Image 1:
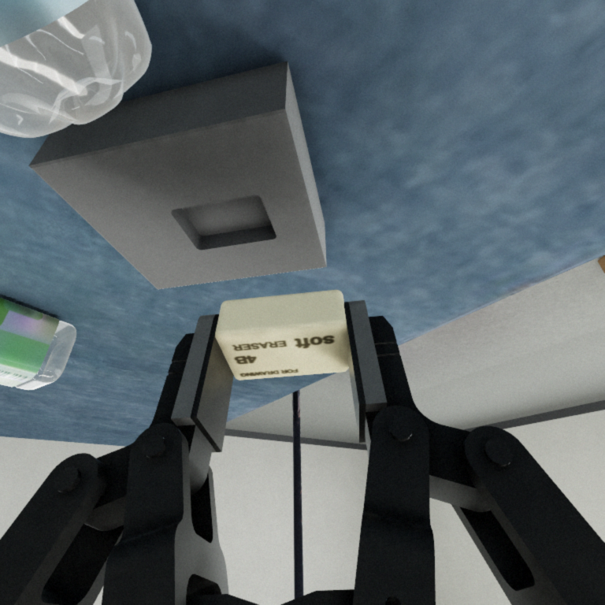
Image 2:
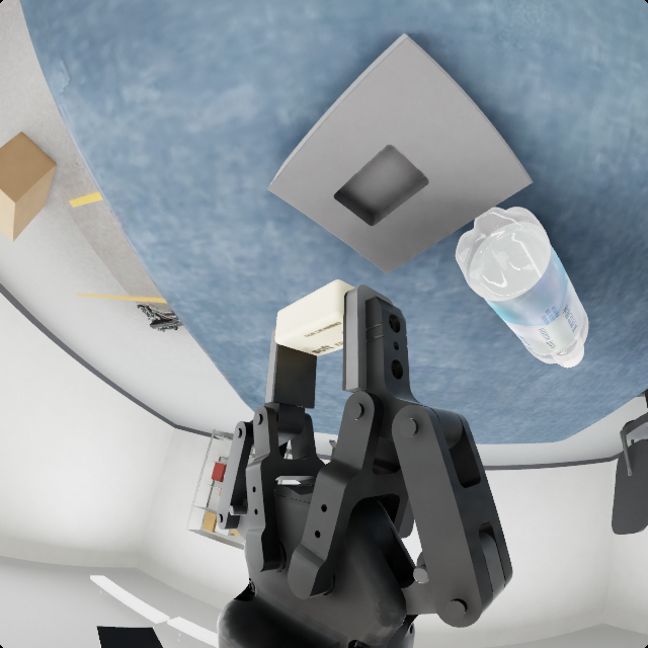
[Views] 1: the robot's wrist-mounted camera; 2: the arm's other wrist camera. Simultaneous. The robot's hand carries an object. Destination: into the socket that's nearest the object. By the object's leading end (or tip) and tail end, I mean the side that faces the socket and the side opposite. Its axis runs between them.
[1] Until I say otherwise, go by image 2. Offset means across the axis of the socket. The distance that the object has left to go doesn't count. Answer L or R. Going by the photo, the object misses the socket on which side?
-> L
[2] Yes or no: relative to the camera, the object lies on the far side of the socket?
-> Yes
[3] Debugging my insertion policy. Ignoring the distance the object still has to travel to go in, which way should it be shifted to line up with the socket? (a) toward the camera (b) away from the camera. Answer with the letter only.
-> a
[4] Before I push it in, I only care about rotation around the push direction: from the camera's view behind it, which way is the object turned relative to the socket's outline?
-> Clockwise
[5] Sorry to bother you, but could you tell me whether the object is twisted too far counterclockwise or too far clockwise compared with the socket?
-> Clockwise
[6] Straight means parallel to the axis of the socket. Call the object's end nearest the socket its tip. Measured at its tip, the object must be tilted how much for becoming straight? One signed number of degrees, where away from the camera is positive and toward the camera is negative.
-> +10°
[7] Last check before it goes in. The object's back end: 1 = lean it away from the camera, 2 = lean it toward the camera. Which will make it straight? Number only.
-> 2
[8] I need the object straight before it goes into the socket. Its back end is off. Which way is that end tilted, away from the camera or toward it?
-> Away from the camera.
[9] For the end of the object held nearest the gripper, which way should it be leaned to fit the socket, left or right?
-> left
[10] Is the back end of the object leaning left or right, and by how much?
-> Right, 8°
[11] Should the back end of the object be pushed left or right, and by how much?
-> Left, 8°
